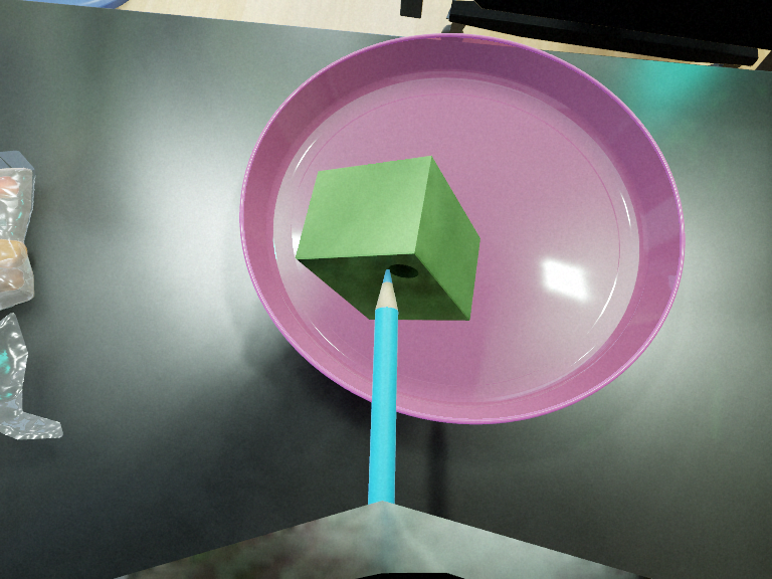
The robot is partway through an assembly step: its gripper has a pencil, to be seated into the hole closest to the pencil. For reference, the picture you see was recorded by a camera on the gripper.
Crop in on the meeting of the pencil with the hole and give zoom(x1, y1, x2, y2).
zoom(320, 220, 440, 340)
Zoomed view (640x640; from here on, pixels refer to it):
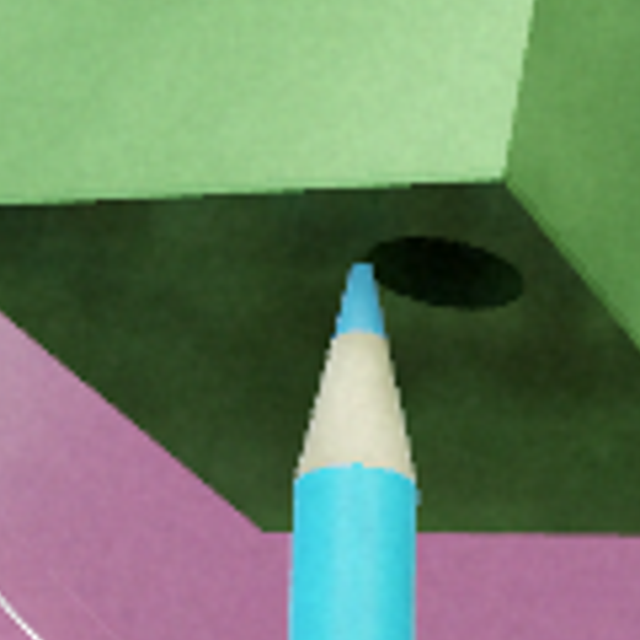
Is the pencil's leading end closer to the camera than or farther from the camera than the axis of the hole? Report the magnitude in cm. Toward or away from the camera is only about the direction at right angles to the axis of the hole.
0.4 cm closer
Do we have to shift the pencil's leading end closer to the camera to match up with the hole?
No
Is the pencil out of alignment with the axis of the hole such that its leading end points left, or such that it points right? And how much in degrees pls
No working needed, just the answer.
9° left
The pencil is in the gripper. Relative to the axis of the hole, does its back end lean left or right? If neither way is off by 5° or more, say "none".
Right
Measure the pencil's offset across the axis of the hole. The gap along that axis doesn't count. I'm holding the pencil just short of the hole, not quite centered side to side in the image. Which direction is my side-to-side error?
Leftward.
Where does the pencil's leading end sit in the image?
[361, 263]
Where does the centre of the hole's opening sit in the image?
[444, 274]
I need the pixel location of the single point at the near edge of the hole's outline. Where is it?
[452, 240]
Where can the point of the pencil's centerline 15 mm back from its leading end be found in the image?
[355, 495]
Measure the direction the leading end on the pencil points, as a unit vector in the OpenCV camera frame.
[0.03, -0.92, 0.40]
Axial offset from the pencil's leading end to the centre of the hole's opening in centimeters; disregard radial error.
0.2 cm
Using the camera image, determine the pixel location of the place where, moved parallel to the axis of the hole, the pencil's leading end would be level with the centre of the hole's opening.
[368, 231]
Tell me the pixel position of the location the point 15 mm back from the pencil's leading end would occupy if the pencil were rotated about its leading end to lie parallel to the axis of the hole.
[317, 493]
